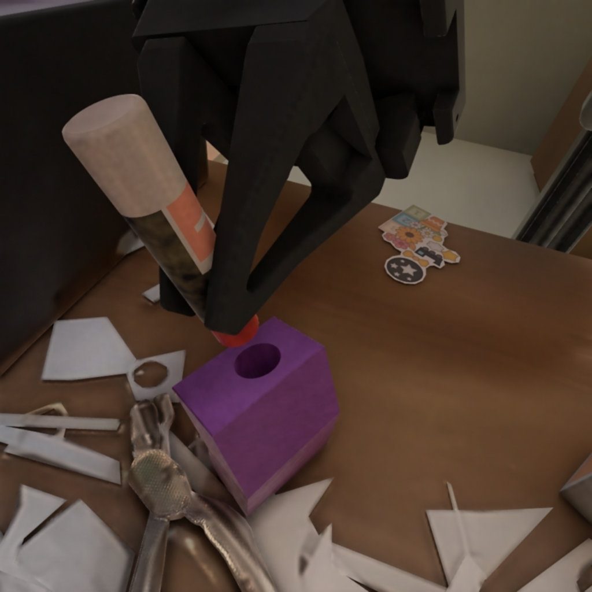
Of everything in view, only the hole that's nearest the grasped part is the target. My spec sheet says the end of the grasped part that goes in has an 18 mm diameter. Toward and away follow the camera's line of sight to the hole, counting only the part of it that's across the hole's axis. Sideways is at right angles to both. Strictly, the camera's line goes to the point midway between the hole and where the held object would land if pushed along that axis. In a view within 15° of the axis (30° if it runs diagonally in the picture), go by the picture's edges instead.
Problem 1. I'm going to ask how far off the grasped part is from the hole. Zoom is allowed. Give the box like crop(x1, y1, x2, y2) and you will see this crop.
crop(80, 160, 340, 420)
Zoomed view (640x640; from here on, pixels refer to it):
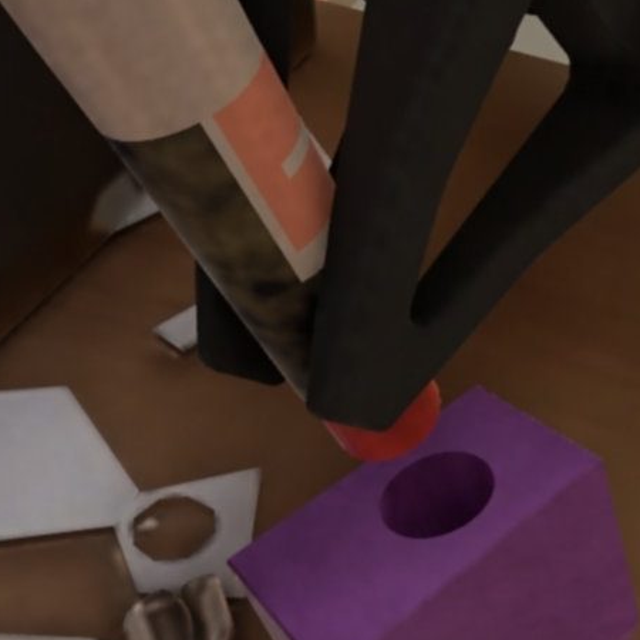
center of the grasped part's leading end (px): [390, 416]
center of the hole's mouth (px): [436, 492]
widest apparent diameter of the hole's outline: 120 px
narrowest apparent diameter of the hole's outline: 79 px
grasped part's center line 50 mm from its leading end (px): [234, 170]
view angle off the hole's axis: 49°
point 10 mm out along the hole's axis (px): [419, 446]
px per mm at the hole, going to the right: 6.4
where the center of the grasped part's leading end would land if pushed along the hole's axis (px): [415, 481]
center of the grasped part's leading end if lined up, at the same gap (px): [411, 427]
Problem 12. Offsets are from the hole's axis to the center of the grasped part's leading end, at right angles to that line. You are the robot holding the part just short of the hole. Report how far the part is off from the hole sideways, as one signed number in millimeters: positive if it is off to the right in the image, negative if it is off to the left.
-2.4 mm
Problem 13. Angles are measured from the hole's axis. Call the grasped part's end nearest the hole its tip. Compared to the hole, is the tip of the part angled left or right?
Right.
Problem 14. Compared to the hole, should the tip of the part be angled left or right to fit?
Left.
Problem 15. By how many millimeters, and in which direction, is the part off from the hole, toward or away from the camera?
4.6 mm away from the camera
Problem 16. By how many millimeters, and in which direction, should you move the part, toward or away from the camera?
4.6 mm toward the camera
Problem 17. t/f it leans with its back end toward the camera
true
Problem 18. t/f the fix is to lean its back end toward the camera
false
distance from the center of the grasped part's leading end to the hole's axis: 5.2 mm
